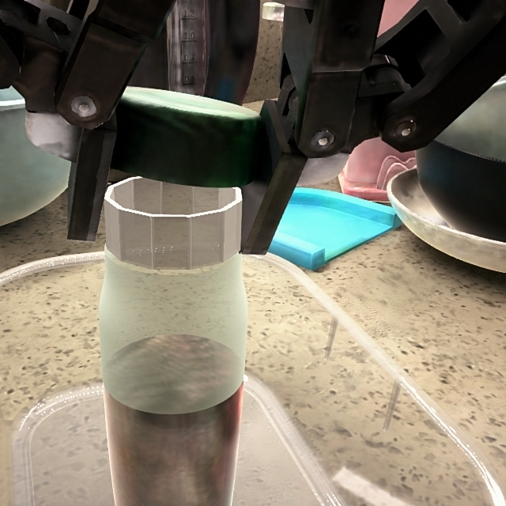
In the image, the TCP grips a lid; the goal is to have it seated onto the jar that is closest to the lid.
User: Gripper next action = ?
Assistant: Tilt the lid's upper end 8 deg left and 4 deg closer to the camera, pivoting on its leading end. Move the lid 3.5 mm closer to the camera. Then slide it straight on.
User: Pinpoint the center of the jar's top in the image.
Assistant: (174, 193)
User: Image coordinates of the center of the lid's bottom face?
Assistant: (175, 167)
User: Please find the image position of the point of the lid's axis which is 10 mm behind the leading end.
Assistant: (181, 129)
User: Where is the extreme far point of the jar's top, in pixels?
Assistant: (174, 173)
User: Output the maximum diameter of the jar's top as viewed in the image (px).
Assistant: 138
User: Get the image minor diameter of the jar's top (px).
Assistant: 44
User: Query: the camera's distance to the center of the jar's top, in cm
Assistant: 17.4 cm
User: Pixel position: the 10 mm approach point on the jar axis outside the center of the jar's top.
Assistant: (173, 156)
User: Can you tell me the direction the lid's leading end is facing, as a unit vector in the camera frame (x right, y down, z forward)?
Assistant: [-0.18, 0.93, 0.31]
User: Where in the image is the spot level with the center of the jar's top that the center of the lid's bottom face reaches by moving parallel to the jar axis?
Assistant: (175, 189)
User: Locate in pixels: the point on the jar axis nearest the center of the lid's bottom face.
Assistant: (173, 171)
